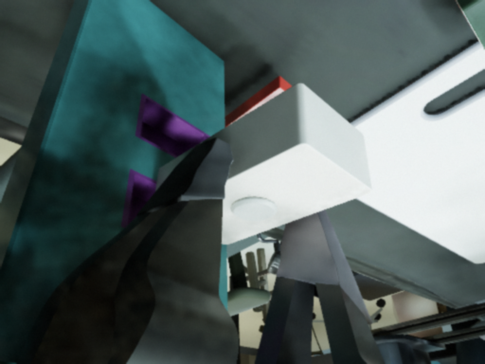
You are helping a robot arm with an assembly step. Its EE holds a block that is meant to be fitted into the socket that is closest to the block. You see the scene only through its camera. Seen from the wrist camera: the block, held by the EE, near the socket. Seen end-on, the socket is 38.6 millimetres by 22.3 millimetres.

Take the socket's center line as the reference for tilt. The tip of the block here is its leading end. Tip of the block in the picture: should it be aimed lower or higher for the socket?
lower
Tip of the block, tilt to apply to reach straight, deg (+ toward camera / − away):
5°
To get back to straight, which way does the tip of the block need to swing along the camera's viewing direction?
Toward the camera
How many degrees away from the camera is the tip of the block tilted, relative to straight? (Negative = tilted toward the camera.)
5°
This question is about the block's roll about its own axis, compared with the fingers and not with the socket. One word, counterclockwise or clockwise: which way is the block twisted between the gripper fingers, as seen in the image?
counterclockwise
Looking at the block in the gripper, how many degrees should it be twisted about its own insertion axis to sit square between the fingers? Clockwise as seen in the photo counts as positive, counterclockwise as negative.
7°
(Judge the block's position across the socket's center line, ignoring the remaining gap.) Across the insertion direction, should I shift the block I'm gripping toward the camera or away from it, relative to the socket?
I should shift it toward the camera.
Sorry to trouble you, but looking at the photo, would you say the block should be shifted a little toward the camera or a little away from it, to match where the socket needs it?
toward
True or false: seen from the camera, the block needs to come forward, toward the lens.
True
